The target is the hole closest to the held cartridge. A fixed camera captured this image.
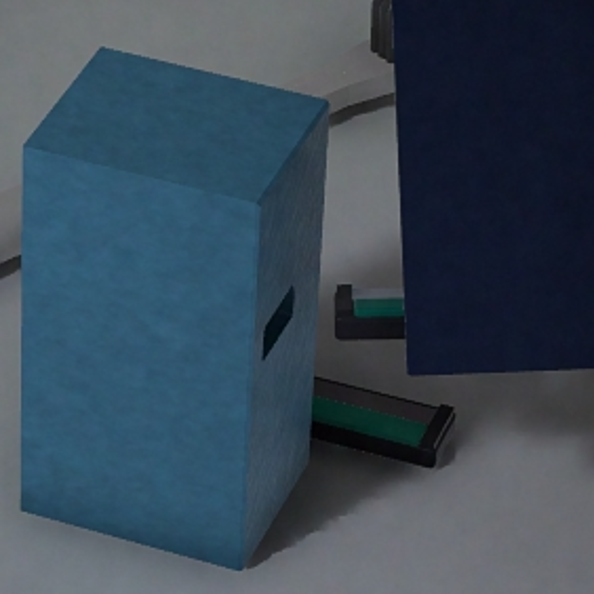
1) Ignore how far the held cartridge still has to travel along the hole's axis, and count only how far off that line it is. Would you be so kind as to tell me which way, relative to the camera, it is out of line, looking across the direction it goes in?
Away from the camera
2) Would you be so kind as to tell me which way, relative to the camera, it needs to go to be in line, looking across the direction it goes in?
Toward the camera
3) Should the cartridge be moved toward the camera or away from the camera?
toward the camera
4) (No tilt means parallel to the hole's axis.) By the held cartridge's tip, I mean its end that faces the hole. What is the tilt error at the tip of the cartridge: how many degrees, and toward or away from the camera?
14° toward the camera
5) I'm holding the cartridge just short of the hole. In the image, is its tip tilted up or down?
Down
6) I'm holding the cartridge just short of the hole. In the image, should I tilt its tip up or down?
Up
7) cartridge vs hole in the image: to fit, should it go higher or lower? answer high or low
low
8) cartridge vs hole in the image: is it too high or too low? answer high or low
high
